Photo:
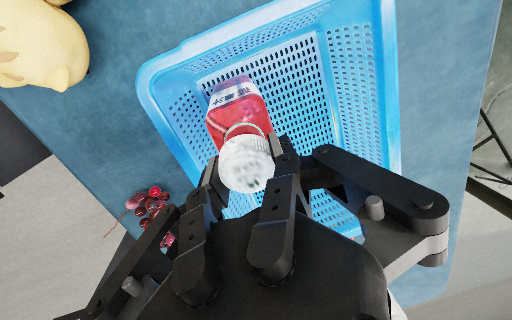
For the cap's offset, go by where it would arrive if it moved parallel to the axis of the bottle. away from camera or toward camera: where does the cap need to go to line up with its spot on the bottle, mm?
away from camera, 2.1 mm
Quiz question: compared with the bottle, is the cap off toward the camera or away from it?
Toward it
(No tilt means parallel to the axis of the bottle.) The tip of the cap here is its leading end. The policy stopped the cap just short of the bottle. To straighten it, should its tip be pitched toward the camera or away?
Its tip should be pitched away from the camera.
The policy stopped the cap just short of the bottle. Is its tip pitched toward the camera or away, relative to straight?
Its tip is pitched toward the camera.
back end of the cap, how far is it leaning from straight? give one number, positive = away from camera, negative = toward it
+9°
